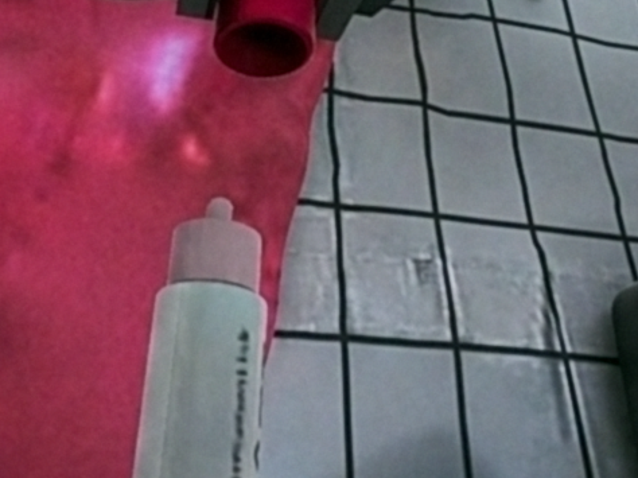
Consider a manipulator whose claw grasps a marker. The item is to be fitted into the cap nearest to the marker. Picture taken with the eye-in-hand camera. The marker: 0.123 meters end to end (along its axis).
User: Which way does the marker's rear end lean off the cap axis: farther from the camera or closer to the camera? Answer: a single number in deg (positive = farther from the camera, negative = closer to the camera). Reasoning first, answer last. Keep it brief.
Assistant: If it were straight, the marker would be seen about 65° from end-on
It's seen about 64° from end-on
Its rear end leans 65 - 64 = 1° closer to the camera, so its leading end points farther from the camera
Answer: -1

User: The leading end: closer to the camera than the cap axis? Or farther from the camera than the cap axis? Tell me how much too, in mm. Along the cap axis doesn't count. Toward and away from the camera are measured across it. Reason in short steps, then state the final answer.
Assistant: Leading end at [220, 198], cap at [263, 51]
Gap along the axis ≈ 25.7 mm
Pushed straight in, it lands at [232, 56]
Its miss has a component of 7.1 px farther from the camera
Scale that way ≈ 3.79 px/mm
Offset = 7.1 / 3.79 = 1.9 mm
Answer: Farther, 1.9 mm
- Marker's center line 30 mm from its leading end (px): [201, 411]
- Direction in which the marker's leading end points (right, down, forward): [0.09, -0.89, 0.45]
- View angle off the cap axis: 53°
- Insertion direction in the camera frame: [0.08, -0.90, 0.44]
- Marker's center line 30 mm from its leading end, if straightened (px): [203, 412]
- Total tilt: 1°
